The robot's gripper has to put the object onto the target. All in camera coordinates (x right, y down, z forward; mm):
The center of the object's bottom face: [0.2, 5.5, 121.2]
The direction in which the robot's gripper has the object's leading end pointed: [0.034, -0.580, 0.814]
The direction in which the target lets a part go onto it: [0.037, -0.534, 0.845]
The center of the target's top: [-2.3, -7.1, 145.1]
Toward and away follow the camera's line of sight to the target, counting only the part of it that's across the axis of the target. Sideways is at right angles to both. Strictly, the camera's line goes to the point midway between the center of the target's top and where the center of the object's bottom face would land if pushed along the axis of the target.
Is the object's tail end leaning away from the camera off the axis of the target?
yes
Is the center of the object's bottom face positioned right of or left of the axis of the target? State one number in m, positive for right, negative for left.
0.0034
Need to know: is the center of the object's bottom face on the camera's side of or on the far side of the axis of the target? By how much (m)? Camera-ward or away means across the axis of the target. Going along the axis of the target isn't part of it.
camera's side, 0.0024 m
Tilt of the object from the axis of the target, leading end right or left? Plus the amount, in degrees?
0 degrees
